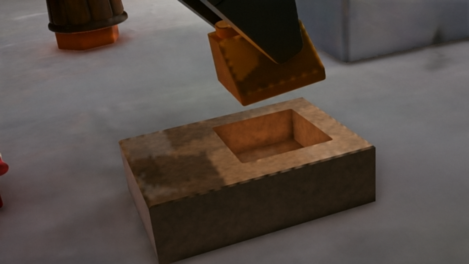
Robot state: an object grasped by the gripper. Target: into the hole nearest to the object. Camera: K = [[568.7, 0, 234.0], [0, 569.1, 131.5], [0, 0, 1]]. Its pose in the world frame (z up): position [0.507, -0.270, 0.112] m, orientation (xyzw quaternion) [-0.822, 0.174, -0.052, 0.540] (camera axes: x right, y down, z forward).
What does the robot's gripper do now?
Tilt the object's tail end 6 degrees to the right and 3 degrees away from the viewer, pivoting on its lower end. Roll it 2 degrees anticlockwise, as seen from its tail end. Move the object 2 mm to the left. Then push it straight in.
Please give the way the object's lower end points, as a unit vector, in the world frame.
[0.11, 0.01, -0.99]
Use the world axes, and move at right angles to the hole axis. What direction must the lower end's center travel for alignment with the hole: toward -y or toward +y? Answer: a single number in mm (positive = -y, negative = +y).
0
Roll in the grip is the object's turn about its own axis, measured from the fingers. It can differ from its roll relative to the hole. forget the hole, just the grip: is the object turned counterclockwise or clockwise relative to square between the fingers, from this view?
clockwise
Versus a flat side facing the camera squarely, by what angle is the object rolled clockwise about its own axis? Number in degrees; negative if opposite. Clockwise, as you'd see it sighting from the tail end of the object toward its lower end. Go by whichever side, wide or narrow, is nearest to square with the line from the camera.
-17
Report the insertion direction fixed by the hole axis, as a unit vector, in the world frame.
[0.00, 0.00, -1.00]
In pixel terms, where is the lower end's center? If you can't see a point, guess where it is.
(269, 79)
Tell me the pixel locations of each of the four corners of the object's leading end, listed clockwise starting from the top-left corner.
(217, 80), (291, 56), (327, 79), (243, 107)
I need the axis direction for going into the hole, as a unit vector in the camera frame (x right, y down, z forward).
[0.10, 0.91, 0.41]
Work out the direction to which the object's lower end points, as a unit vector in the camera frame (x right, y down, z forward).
[0.20, 0.87, 0.45]
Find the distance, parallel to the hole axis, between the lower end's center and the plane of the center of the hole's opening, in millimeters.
21 mm
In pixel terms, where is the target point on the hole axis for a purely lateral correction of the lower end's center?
(265, 81)
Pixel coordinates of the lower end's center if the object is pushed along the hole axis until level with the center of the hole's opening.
(273, 132)
